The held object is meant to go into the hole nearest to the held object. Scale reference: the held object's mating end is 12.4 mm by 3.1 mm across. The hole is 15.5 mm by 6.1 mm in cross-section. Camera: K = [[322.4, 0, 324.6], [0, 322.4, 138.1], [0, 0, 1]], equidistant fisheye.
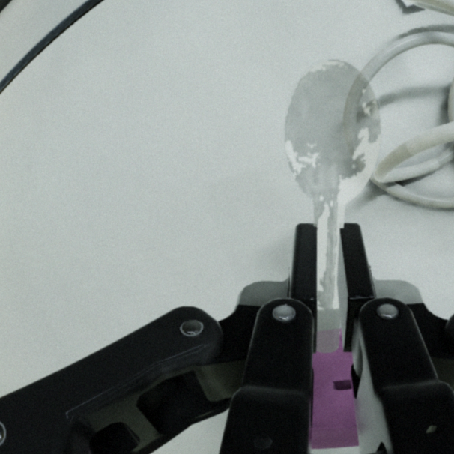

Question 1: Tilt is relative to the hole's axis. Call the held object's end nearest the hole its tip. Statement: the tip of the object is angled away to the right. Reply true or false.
false
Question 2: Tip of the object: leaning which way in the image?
Left
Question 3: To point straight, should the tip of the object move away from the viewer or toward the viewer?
toward
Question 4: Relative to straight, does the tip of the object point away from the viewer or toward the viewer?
away
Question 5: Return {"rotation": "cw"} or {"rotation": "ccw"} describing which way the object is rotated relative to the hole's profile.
{"rotation": "cw"}
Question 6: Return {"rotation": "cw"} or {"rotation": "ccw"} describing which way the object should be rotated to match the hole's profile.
{"rotation": "ccw"}
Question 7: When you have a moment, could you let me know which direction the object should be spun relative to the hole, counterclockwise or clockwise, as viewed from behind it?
Counterclockwise
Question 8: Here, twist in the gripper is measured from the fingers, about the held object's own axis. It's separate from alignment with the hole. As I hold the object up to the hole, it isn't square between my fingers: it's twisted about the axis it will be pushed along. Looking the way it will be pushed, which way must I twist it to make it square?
Counterclockwise
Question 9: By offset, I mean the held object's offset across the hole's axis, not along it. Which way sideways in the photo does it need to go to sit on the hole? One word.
right
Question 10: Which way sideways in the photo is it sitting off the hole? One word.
left
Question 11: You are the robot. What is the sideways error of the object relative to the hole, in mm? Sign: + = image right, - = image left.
-5.1 mm
